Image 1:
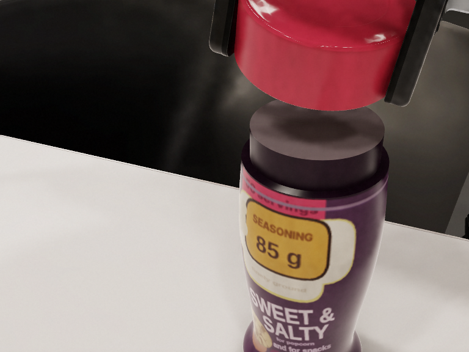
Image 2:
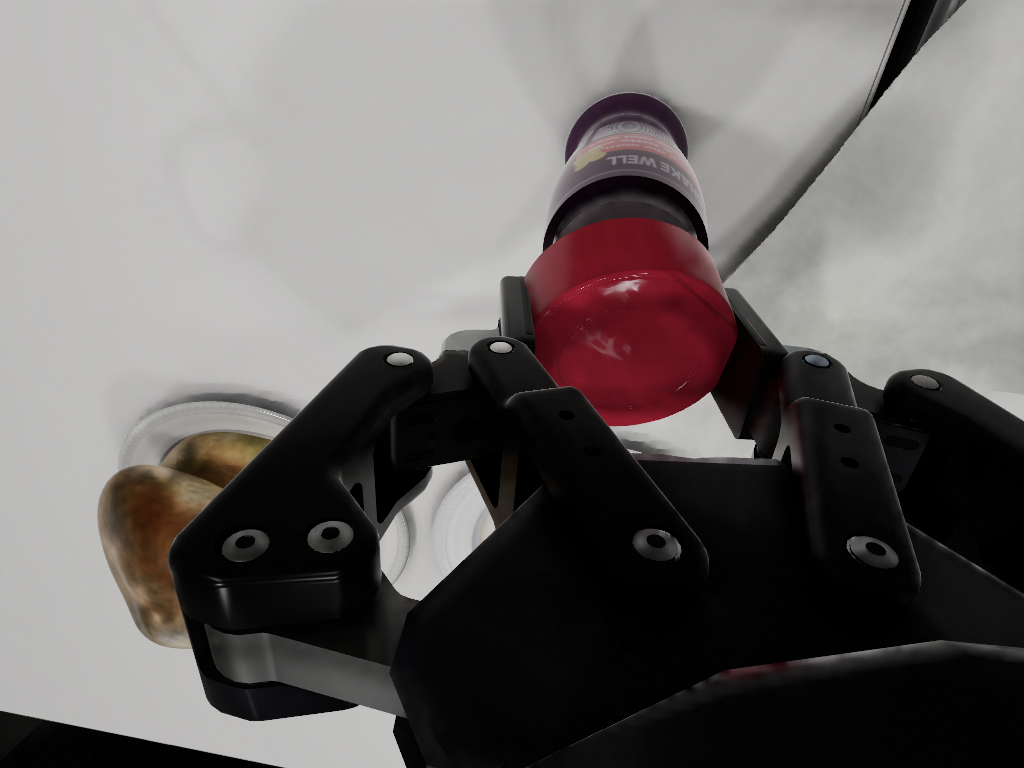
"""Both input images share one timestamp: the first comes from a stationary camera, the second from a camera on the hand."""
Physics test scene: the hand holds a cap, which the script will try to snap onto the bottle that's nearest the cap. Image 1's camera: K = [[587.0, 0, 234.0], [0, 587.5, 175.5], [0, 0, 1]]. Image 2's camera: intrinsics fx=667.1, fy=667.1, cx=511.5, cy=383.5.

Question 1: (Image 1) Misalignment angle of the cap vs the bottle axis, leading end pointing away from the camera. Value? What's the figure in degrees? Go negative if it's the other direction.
12
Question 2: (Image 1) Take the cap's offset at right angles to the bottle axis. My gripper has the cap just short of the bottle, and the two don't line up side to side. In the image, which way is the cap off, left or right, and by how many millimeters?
Left, 1.2 mm
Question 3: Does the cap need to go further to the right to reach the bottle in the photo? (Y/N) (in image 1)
Y
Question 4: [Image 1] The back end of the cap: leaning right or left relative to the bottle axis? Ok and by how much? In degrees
Right, 7 degrees
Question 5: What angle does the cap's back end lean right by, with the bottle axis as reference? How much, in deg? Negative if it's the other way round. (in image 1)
7
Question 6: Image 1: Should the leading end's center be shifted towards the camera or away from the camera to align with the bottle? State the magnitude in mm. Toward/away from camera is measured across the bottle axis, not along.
Towards, 2.9 mm
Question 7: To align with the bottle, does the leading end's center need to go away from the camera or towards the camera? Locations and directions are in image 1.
Towards
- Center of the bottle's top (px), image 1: (316, 124)
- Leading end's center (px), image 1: (316, 56)
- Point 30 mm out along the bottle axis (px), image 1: (322, 32)
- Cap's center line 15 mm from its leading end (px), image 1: (326, 12)
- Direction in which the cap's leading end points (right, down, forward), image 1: [-0.07, 0.68, 0.73]
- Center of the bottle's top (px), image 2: (623, 274)
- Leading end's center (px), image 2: (617, 302)
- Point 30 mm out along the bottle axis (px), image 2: (622, 330)
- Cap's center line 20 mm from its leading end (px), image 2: (628, 358)
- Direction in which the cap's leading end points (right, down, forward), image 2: [-0.02, -0.73, 0.68]
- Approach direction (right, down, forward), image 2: [0.14, -0.58, 0.80]
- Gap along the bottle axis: 21.2 mm
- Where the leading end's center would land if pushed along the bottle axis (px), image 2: (618, 265)
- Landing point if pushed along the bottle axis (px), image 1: (313, 119)
